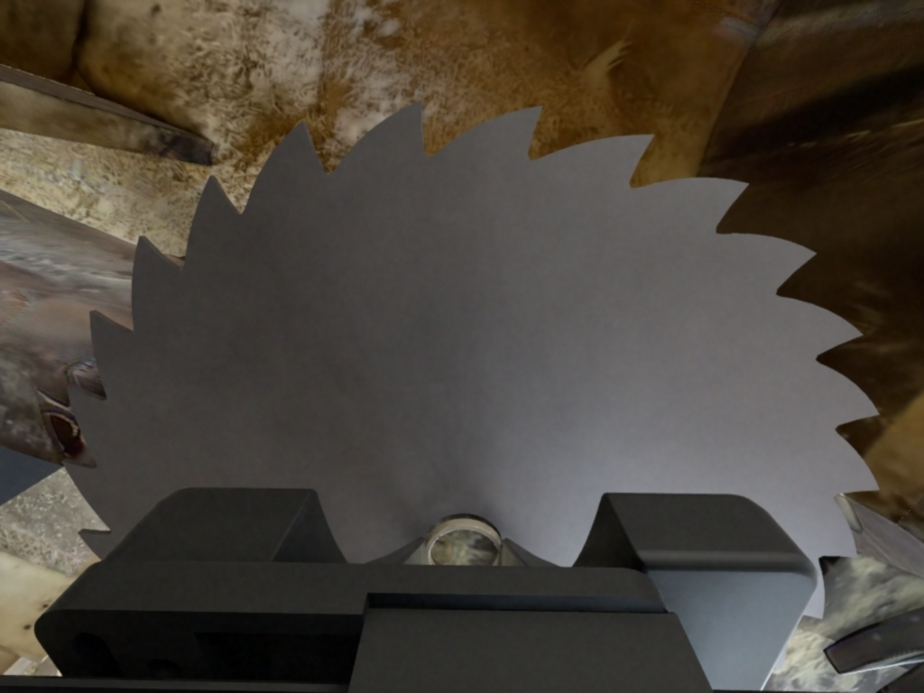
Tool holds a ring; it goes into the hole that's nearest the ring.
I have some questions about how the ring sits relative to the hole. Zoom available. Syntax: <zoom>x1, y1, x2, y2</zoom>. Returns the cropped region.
<zoom>370, 460, 540, 630</zoom>
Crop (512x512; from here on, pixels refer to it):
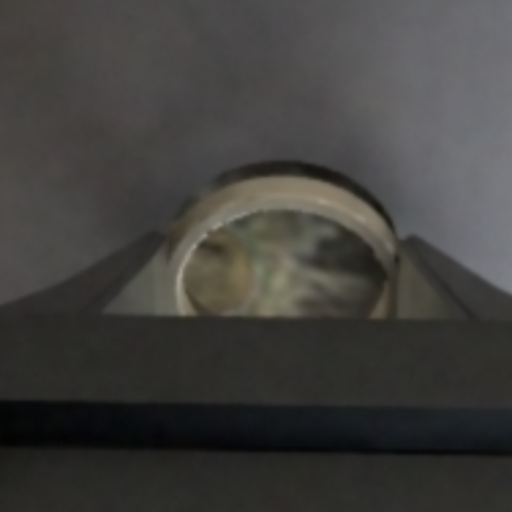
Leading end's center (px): (283, 273)
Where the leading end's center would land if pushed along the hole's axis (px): (283, 243)
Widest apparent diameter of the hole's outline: 233 px
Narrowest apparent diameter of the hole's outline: 184 px
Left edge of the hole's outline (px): (165, 253)
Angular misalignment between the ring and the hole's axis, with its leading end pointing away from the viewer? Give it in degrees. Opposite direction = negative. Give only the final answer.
0
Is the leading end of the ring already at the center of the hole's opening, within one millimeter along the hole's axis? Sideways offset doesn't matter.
No
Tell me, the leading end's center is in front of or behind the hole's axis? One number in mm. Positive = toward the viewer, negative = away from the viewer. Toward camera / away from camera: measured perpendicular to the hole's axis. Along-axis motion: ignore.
2.0
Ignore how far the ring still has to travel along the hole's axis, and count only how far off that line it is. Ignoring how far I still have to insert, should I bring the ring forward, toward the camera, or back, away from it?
I should bring it back.
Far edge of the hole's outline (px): (281, 346)
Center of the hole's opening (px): (282, 256)
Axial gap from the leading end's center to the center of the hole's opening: 4.8 mm
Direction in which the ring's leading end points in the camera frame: [0.02, -0.31, 0.95]
